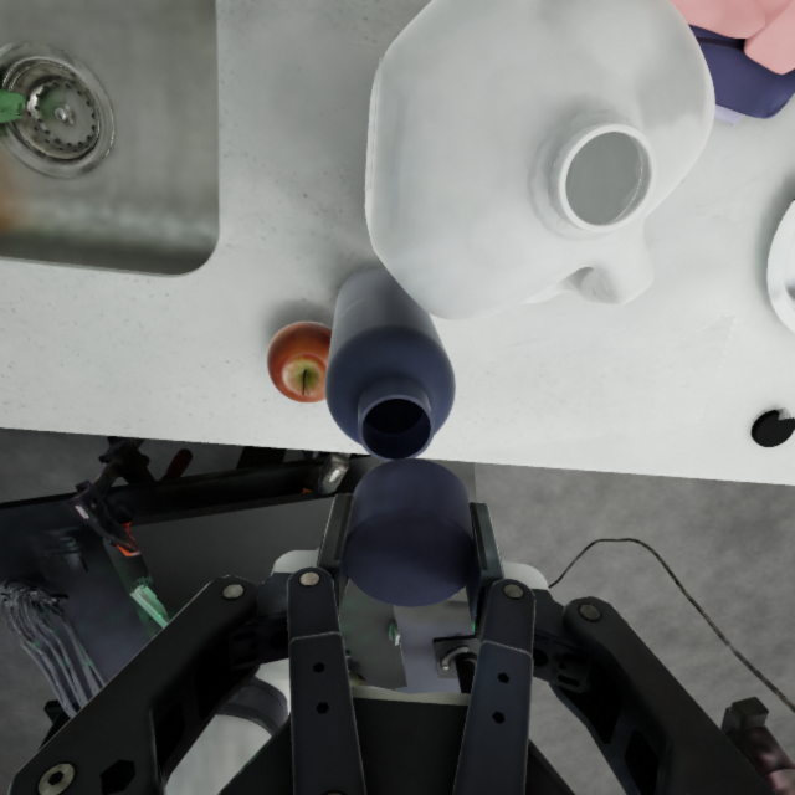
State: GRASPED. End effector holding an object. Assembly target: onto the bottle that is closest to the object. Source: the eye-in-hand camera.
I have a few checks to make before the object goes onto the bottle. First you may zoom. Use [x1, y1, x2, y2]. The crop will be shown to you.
[270, 320, 580, 630]
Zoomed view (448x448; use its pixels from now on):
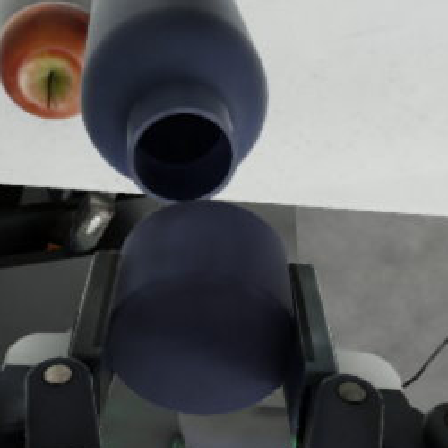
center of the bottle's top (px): (183, 158)
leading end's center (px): (203, 267)
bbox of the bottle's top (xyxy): [127, 107, 238, 205]
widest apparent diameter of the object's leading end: 170 px
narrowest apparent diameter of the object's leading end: 133 px
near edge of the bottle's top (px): (175, 107)
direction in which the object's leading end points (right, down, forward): [0.04, -0.47, 0.88]
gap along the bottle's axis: 61.8 mm
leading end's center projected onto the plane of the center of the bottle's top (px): (186, 151)
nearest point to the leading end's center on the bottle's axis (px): (199, 276)
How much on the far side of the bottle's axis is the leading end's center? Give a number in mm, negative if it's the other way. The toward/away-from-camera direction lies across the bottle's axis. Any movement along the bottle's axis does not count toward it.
-2.5
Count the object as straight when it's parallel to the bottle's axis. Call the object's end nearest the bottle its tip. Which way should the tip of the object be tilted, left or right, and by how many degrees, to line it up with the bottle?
Left, 6.7 degrees
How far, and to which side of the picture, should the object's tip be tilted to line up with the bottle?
6.7° to the left
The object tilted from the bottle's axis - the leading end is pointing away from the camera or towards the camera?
towards
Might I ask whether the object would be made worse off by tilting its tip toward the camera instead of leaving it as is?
Yes
